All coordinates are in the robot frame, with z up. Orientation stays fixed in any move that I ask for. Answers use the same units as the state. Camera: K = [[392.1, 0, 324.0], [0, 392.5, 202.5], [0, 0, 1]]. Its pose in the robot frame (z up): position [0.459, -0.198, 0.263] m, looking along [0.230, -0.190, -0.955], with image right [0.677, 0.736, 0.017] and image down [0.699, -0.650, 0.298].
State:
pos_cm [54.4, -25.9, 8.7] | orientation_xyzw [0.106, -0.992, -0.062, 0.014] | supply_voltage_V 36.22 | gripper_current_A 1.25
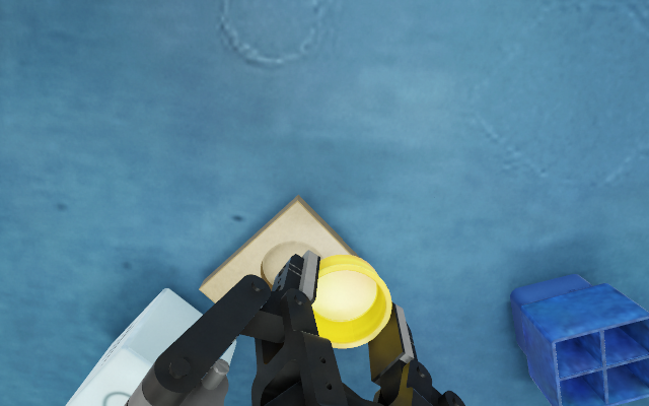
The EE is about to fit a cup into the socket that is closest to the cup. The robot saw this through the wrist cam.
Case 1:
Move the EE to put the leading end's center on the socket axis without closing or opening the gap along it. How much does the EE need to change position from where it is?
[-0.4, -3.7, 0.0]
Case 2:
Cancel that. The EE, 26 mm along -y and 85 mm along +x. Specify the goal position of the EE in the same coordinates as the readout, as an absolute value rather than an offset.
[62.9, -28.5, 8.7]
